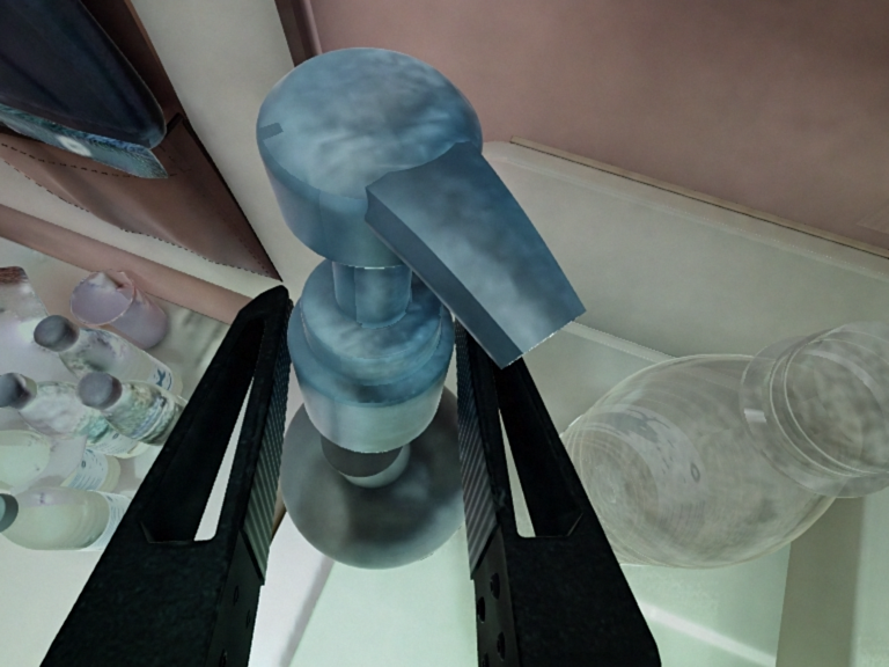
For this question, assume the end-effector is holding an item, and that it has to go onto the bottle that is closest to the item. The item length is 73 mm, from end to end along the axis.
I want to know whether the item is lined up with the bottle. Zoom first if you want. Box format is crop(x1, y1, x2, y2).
crop(110, 120, 600, 610)
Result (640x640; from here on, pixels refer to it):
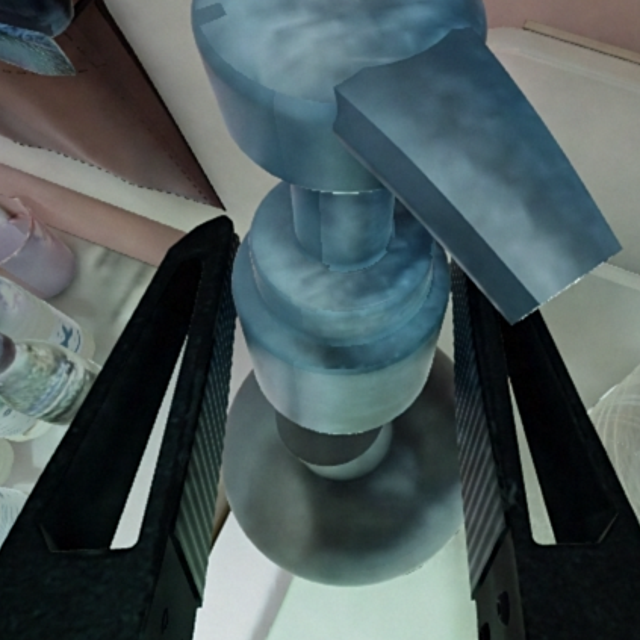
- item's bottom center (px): [343, 349]
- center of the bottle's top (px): [330, 410]
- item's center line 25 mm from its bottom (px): [343, 274]
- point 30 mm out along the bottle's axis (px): [306, 376]
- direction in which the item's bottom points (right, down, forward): [-0.12, 0.50, 0.86]

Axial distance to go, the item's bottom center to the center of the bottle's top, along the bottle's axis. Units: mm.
Hard to tell from nearly end-on: probably 32 to 48 mm. A look from the side would settle it.
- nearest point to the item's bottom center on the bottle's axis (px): [300, 366]
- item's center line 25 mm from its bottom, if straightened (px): [321, 297]
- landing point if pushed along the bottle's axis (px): [364, 396]

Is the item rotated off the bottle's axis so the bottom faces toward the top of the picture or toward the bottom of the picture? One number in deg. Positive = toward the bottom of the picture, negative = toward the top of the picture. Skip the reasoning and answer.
8

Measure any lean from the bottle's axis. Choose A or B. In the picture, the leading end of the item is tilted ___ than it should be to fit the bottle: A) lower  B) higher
A

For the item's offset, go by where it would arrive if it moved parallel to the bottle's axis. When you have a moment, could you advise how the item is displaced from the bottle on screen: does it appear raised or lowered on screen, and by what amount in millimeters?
Raised, 2.9 mm

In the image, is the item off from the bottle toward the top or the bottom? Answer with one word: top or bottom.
top

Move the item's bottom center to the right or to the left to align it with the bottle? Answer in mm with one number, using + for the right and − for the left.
-7.1

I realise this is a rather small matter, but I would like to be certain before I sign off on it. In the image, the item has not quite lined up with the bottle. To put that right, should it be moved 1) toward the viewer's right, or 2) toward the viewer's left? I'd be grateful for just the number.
2

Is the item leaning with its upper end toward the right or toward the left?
Its upper end is leaning toward the right.
